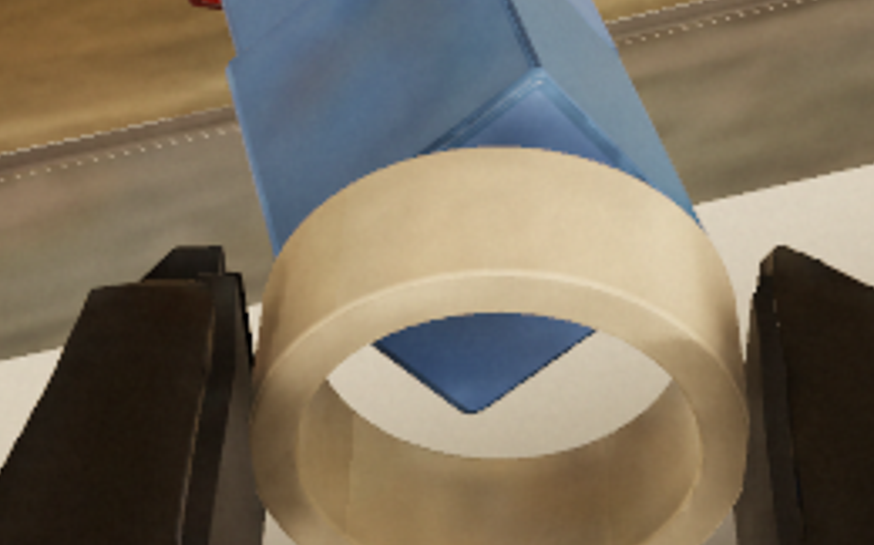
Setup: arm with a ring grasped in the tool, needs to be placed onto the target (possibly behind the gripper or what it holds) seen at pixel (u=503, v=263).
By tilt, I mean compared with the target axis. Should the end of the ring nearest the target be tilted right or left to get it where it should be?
left

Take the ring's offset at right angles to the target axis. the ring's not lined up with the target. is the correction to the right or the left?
to the right

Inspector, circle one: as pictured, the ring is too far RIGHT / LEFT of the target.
Left

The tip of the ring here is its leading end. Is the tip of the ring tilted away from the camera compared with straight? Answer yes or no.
yes
